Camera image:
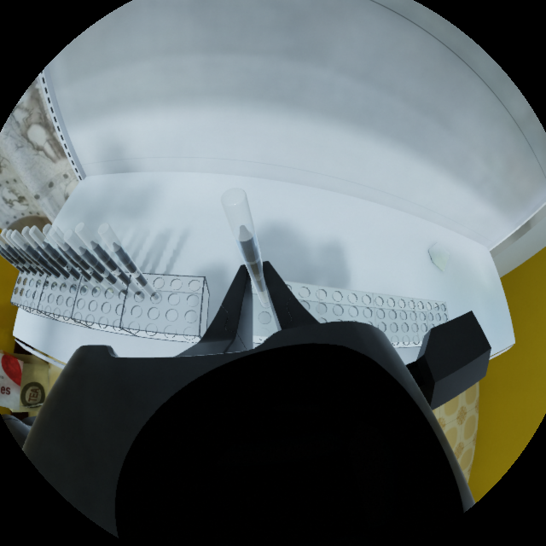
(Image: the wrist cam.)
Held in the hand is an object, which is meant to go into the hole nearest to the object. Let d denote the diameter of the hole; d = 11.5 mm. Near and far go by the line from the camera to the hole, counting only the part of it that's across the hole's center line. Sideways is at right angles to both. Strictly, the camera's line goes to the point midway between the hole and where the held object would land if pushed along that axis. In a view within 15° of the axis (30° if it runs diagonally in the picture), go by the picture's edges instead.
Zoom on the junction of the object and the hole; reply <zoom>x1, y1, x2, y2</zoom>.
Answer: <zoom>220, 260, 320, 360</zoom>
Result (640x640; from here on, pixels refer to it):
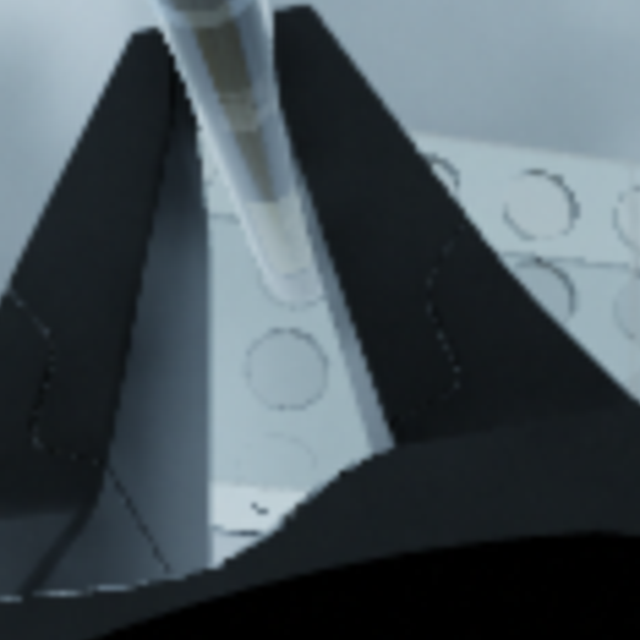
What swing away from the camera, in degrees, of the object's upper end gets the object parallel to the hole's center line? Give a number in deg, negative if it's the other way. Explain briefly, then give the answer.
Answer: Lower end at (298, 271)
50 mm back along its center line: (254, 137)
If it were straight, that would be at (361, 124)
The difference has a component of 48.1 px toward the camera
At about 8.35 px/mm, that's 48.1 / 8.35 = 5.8 mm
Its upper end leans asin(5.8 / 50) = 7° that way, so its lower end points away from the camera
Answer: 7
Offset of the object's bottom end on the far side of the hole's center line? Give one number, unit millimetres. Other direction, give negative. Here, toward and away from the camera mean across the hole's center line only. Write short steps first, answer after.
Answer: Lower end at (298, 271), hole at (295, 268)
Gap along the axis ≈ 7.8 mm
Pushed straight in, it lands at (291, 288)
Its miss has a component of 20.3 px toward the camera
Scale that way ≈ 6.36 px/mm
Offset = 20.3 / 6.36 = 3.2 mm
Answer: -3.2
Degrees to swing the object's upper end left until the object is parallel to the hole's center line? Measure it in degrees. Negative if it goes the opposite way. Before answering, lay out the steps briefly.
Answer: Lower end at (298, 271)
50 mm back along its center line: (254, 137)
If it were straight, that would be at (361, 124)
The difference has a component of 92.9 px left
At about 9.27 px/mm, that's 92.9 / 9.27 = 10.0 mm
Its upper end leans asin(10.0 / 50) = 12° that way, so its lower end points right
Answer: -12
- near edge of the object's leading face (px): (286, 302)
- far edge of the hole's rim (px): (310, 234)
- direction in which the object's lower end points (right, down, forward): [0.07, 0.42, 0.91]
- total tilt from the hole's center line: 13 degrees
